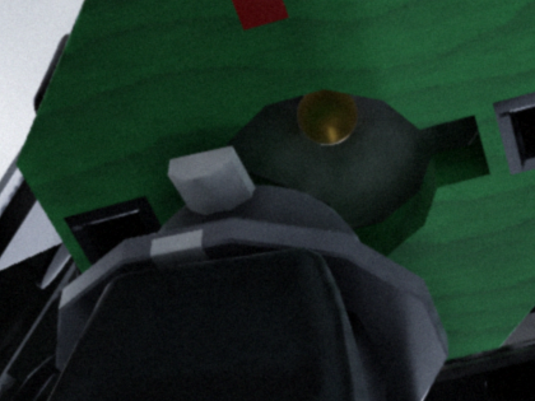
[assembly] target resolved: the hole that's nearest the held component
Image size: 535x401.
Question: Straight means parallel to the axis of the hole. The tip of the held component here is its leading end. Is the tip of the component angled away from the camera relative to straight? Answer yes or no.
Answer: no
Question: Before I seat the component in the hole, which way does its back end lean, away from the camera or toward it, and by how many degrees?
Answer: Away from the camera, by 12 degrees.
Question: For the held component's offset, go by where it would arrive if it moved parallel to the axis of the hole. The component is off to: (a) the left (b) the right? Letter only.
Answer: a
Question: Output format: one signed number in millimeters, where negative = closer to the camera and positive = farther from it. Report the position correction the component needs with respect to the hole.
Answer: -5.2
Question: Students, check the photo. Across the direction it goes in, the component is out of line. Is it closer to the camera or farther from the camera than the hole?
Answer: Farther
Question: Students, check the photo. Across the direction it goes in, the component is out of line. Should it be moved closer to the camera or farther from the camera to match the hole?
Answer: Closer
